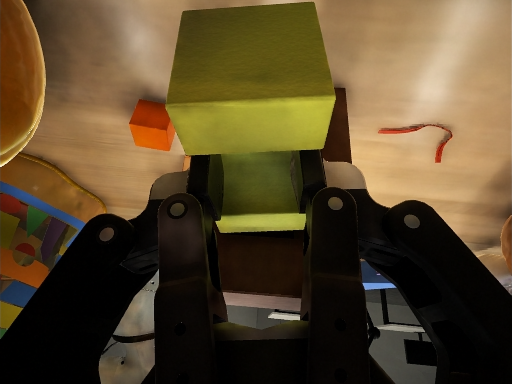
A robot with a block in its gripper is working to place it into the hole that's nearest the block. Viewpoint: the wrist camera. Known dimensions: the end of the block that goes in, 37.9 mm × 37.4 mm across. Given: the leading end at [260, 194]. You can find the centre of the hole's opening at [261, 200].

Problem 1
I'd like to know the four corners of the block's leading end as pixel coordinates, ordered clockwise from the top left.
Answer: [223, 163], [296, 160], [304, 230], [220, 233]
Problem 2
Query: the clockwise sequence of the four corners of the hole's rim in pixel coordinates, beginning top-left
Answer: [229, 166], [299, 169], [298, 239], [218, 233]
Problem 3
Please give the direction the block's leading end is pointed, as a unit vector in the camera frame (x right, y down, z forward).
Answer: [0.06, 0.49, 0.87]
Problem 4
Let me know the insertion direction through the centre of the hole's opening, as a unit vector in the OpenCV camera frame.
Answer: [0.05, 0.48, 0.87]
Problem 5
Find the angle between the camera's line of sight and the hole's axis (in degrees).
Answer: 27 degrees
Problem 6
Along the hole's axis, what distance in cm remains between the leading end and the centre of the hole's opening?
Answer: 1.0 cm
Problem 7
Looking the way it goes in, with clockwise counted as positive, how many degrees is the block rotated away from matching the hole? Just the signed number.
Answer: -6
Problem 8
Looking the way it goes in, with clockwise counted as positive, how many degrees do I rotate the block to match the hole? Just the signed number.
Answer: +6
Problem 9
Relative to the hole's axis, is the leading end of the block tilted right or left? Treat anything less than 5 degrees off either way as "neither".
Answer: neither
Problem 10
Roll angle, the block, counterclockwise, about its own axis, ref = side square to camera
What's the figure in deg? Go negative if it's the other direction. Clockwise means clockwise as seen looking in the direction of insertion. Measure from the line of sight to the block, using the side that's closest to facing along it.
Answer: -3
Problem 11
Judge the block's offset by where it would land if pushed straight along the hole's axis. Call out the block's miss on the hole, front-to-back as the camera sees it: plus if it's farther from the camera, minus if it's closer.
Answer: -2 mm
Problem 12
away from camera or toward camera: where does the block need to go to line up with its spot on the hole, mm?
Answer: away from camera, 2 mm
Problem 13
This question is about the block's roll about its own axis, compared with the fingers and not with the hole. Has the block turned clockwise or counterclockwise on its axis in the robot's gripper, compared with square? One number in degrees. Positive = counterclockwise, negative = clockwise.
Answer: 0
